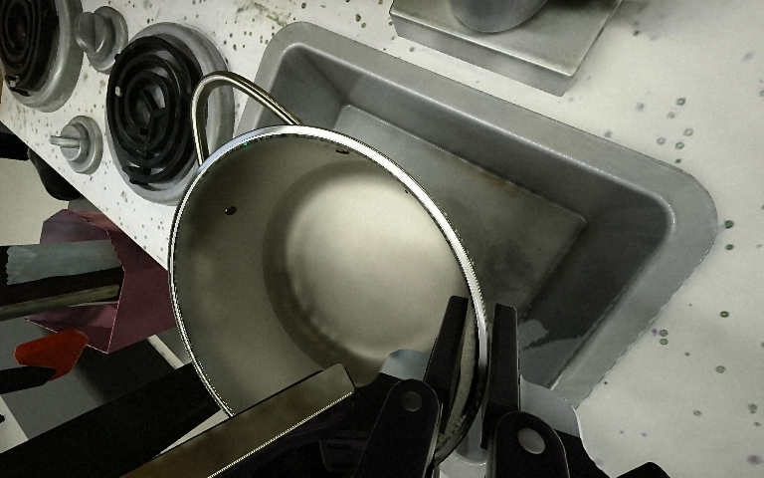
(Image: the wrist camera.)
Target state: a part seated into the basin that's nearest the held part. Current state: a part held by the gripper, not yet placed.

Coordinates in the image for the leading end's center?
[365, 271]

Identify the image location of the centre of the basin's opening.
[375, 239]

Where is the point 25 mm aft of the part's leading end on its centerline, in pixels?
[342, 286]

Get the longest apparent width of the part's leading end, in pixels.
188

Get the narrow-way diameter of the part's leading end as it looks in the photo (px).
164

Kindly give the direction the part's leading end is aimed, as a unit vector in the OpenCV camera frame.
[0.38, -0.18, 0.91]

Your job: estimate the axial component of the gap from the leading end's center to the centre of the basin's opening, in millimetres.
11.5

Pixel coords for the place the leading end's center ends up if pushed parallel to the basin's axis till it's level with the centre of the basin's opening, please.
[373, 267]

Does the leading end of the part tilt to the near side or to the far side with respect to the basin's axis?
near side

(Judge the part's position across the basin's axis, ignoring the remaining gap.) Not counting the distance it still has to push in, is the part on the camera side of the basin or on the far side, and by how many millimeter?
On the far side, 6.2 mm.

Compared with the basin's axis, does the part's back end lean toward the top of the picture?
no
